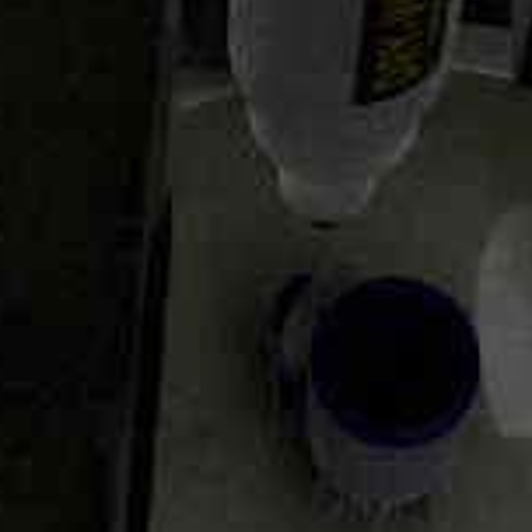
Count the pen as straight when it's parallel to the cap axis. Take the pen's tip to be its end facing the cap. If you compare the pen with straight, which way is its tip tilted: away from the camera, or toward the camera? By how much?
Toward the camera, 4 degrees
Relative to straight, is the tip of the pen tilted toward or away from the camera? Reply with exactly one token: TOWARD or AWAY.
TOWARD
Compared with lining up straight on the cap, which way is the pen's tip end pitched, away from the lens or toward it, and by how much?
Toward the lens, 4°
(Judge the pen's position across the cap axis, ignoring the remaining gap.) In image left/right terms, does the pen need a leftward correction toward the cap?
No
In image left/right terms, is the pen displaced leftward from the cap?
Yes
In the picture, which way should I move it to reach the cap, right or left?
right
